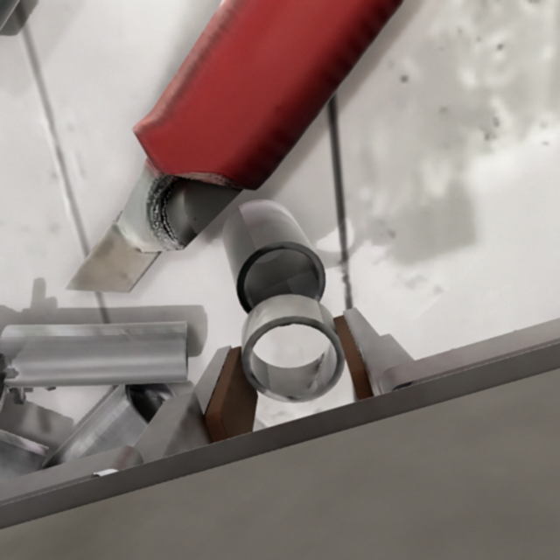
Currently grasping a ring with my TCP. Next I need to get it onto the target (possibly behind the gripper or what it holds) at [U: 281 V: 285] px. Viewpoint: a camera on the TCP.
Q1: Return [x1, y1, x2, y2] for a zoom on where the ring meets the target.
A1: [150, 120, 460, 430]
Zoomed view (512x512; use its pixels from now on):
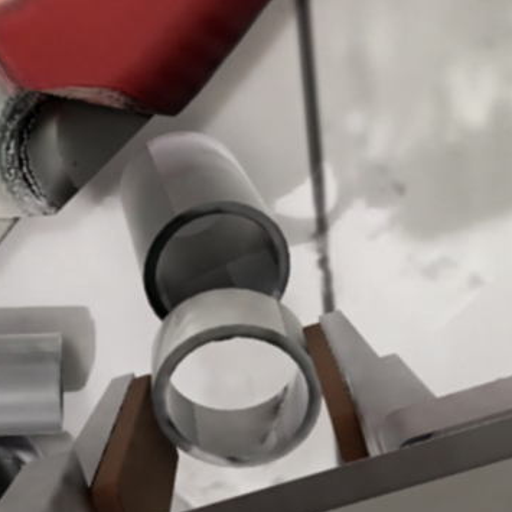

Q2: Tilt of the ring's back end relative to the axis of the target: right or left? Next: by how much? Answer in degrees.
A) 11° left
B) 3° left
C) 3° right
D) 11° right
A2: B

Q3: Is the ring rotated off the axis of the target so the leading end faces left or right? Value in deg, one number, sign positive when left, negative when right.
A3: -3

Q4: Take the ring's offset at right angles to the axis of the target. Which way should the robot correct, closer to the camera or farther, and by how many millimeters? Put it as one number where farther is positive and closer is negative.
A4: -12.9 mm

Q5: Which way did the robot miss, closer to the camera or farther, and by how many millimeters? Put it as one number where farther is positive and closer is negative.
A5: +12.9 mm

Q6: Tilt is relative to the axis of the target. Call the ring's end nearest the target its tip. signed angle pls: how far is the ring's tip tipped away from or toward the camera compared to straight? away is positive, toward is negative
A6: +4°

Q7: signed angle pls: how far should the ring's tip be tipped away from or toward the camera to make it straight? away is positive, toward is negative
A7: -4°

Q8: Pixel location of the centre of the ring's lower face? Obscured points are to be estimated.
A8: [231, 355]

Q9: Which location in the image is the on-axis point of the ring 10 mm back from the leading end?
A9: [235, 382]

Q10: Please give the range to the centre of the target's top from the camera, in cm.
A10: 15.4 cm

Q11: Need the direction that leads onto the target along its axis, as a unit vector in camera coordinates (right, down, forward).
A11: [-0.12, -0.39, 0.91]

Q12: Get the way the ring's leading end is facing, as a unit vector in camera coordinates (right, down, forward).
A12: [-0.05, -0.35, 0.94]

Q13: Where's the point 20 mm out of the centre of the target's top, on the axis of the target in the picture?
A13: [234, 327]

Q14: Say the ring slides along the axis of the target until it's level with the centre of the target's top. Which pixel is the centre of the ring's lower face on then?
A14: [227, 342]

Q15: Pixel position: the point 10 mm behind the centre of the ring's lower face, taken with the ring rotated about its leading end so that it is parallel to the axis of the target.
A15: [239, 385]
